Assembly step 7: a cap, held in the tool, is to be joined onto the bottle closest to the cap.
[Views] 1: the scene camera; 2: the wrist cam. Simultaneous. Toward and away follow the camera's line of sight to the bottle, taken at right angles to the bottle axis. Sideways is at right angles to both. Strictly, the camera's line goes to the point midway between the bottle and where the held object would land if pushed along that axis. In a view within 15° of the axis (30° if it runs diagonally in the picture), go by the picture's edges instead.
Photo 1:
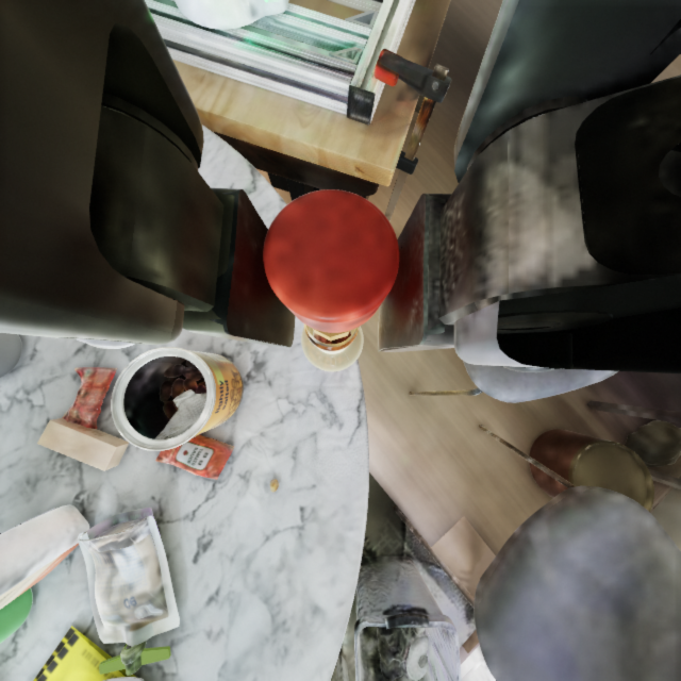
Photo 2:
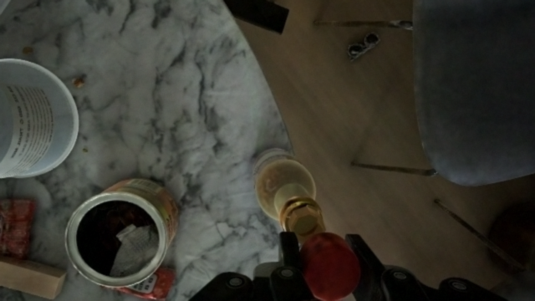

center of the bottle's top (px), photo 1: [332, 312]
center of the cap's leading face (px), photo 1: [333, 280]
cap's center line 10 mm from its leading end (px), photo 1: [333, 260]
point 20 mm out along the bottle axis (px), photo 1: [331, 293]
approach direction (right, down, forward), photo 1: [-0.03, 0.14, 0.99]
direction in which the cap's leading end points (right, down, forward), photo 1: [-0.02, 0.12, 0.99]
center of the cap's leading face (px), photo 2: [324, 258]
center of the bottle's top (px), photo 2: [308, 229]
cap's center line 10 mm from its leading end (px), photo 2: [330, 269]
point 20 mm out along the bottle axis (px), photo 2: [316, 243]
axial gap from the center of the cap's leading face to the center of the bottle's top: 32.9 mm
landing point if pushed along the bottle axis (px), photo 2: [309, 231]
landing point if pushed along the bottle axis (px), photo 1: [334, 316]
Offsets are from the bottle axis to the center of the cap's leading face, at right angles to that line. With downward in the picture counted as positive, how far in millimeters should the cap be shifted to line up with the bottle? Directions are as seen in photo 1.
-1.6 mm
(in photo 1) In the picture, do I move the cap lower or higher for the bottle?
Move it higher in the picture.
